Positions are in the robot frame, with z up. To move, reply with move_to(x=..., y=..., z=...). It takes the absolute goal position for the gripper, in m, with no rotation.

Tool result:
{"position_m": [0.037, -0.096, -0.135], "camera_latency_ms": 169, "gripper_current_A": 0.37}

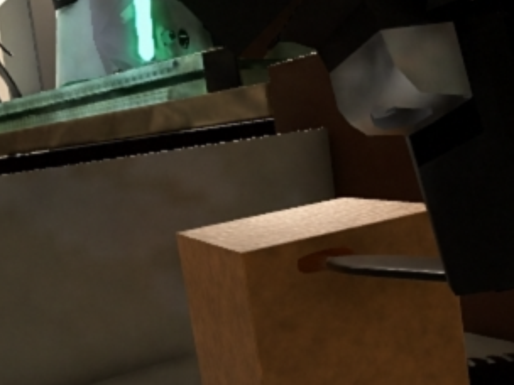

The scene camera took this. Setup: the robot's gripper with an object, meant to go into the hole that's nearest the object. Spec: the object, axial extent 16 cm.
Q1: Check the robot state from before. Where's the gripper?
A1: [0.037, -0.096, -0.135]

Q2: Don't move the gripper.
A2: move_to(x=0.037, y=-0.096, z=-0.135)
